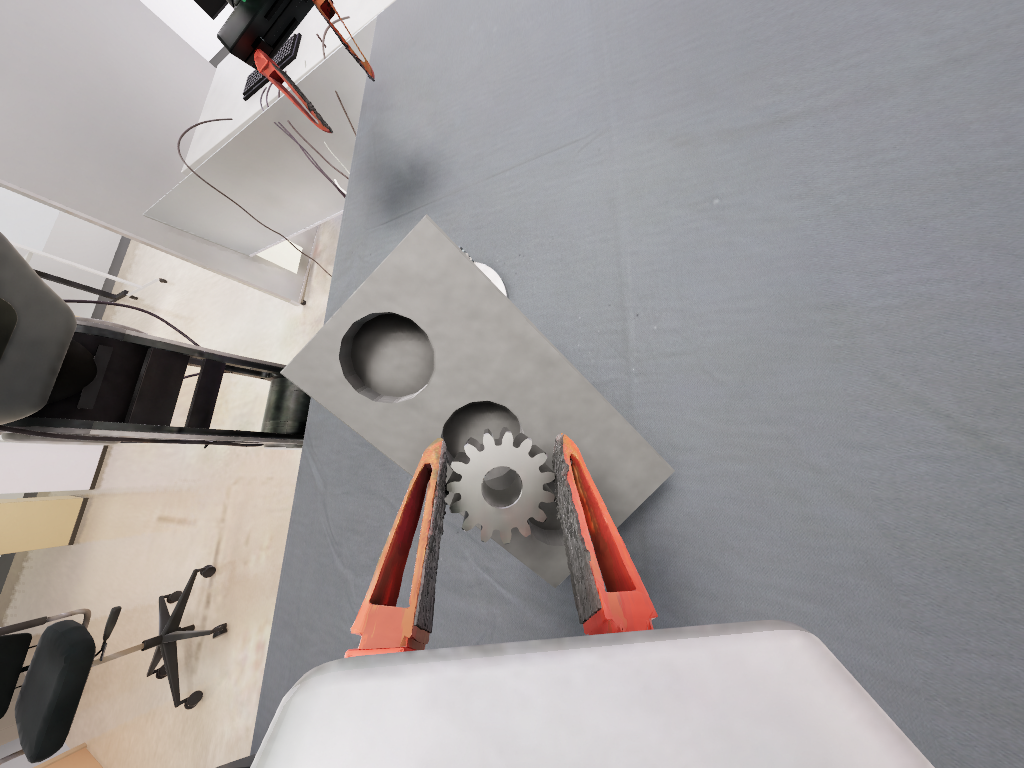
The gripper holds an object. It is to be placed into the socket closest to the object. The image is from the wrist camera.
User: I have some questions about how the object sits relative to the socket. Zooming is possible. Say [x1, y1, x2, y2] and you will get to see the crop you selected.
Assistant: [410, 370, 590, 550]
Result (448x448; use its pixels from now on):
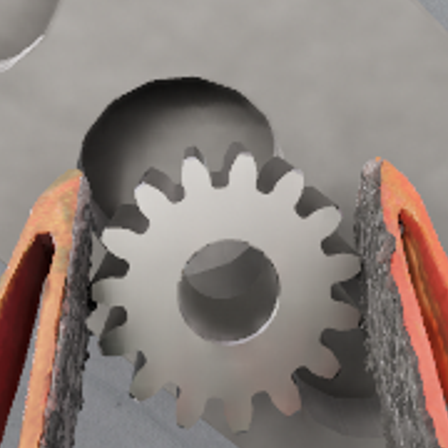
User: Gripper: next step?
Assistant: Tilt the object's tail end 14.9° away from the camera, pivoting on its leading end. Move the object 6.0 mm left and 4.1 mm toward the camera. Then slide it straight in.
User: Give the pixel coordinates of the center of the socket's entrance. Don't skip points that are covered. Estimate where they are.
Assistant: [181, 178]
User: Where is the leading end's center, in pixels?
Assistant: [222, 256]
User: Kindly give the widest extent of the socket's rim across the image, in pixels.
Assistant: 210 px
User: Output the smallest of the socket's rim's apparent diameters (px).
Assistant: 196 px
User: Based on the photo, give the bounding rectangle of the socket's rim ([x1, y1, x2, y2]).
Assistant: [76, 77, 284, 274]
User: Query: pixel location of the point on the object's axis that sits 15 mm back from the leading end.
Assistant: [226, 275]
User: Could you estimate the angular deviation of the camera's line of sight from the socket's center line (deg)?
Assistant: 21.0°
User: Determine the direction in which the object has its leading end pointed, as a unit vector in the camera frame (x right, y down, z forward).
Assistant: [-0.08, 0.08, 0.99]
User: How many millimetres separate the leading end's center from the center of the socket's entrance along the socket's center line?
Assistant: 32.0 mm
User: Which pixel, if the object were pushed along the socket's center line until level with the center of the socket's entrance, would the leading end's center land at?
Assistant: [210, 191]
